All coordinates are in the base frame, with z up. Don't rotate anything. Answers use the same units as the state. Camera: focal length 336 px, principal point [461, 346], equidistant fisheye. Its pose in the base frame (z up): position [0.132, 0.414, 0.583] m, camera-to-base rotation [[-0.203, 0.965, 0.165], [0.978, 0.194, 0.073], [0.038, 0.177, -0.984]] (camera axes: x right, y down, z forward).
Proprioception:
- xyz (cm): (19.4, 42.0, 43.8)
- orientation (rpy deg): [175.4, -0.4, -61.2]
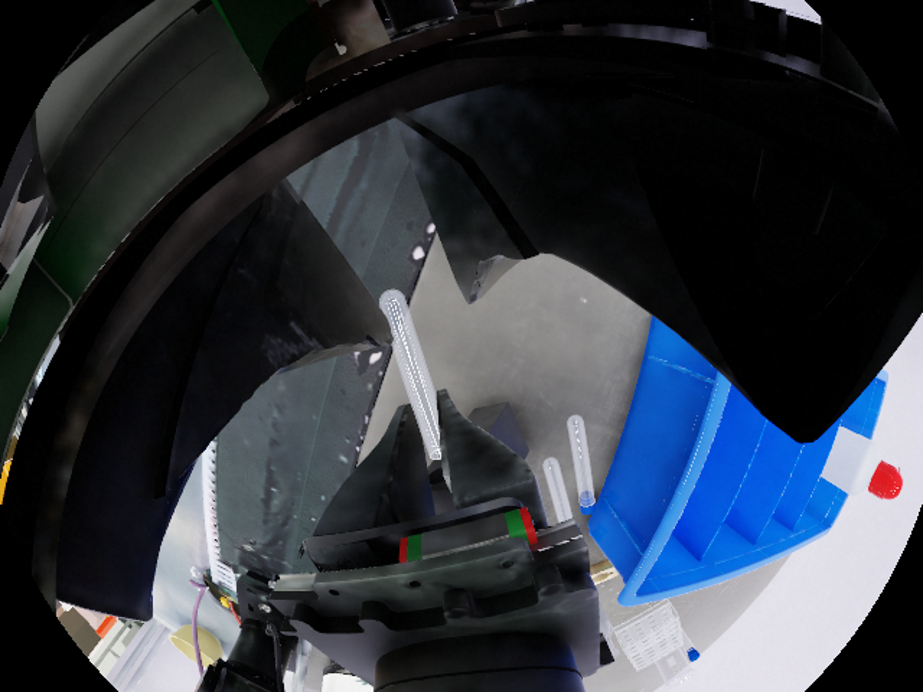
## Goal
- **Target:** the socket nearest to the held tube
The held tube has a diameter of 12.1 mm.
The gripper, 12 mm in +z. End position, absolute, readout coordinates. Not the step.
(19.4, 42.0, 45.0)
